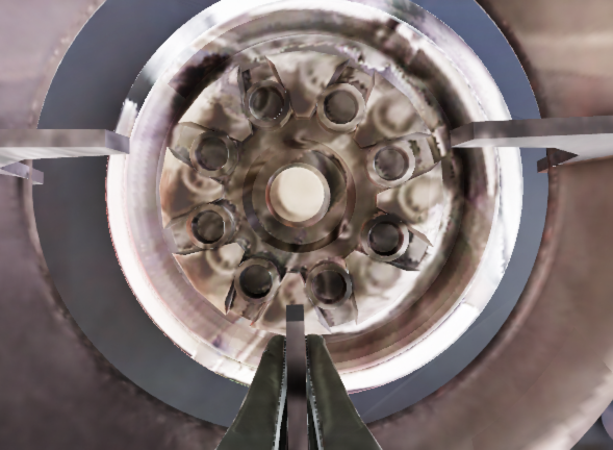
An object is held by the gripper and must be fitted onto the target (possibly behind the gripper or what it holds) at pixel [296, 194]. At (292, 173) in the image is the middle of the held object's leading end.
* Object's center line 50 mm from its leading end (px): (290, 132)
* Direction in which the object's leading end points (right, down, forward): [-0.01, 0.05, 1.00]
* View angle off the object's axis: 12°
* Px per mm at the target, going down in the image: 2.1
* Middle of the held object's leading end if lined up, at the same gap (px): (293, 192)
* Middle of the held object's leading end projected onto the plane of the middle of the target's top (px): (295, 178)
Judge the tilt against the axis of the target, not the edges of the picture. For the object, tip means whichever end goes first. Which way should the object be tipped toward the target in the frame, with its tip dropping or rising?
rising
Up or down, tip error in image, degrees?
Down 5°
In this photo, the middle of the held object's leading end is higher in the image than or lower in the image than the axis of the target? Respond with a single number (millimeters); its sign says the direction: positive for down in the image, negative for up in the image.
-7.7
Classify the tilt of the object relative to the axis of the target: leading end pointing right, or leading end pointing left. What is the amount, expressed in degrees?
Left, 4°
